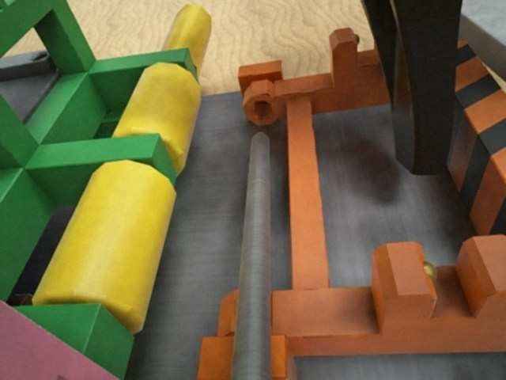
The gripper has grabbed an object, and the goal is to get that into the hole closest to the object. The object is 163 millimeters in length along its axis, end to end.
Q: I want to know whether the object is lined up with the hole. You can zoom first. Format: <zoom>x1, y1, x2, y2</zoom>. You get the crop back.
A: <zoom>200, 60, 350, 210</zoom>
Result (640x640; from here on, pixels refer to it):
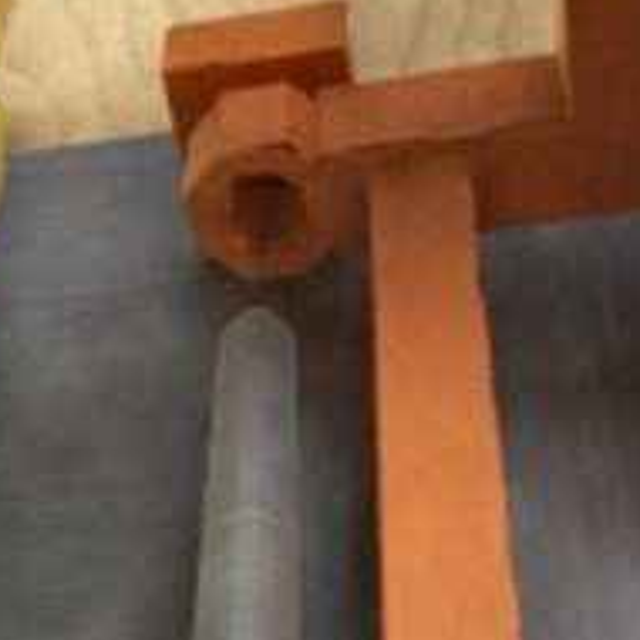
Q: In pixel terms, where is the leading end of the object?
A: (258, 320)
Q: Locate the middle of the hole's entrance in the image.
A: (265, 214)
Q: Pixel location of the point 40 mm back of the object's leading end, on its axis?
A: (247, 603)
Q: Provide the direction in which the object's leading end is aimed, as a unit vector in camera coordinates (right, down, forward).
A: [0.03, -0.54, 0.84]
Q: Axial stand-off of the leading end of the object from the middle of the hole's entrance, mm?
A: 9.4 mm
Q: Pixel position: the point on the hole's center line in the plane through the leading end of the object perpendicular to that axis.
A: (262, 284)
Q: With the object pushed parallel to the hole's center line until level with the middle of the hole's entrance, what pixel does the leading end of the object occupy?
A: (261, 250)
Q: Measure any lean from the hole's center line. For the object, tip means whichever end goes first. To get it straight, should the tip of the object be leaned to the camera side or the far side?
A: Lean it 15° to the camera side.
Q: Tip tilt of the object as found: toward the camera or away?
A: As found, the tip is tilted 15° away from the camera.
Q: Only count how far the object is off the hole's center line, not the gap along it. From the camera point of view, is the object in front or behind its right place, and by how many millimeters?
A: Behind, 3.6 mm
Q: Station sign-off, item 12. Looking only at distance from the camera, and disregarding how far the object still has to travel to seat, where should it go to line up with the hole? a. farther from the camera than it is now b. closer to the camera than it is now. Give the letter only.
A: b
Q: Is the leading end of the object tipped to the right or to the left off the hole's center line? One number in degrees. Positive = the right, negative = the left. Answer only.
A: 0
